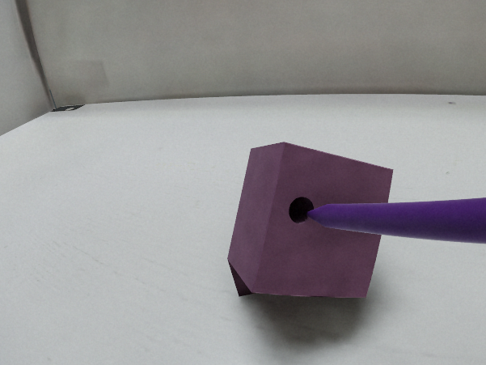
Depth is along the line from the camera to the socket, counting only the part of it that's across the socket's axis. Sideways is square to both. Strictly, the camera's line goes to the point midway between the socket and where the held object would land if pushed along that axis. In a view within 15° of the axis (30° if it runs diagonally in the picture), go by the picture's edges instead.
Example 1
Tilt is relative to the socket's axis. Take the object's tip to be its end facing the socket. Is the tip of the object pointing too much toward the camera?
No

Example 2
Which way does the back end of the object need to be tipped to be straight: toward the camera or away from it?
The back end needs to be tipped away from the camera.

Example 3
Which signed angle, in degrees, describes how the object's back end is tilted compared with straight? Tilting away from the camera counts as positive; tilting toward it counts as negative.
-4°

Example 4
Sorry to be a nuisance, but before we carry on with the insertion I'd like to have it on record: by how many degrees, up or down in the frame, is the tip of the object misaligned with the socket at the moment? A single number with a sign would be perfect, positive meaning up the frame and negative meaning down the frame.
-5°

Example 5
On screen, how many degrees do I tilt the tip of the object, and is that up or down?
5°, up
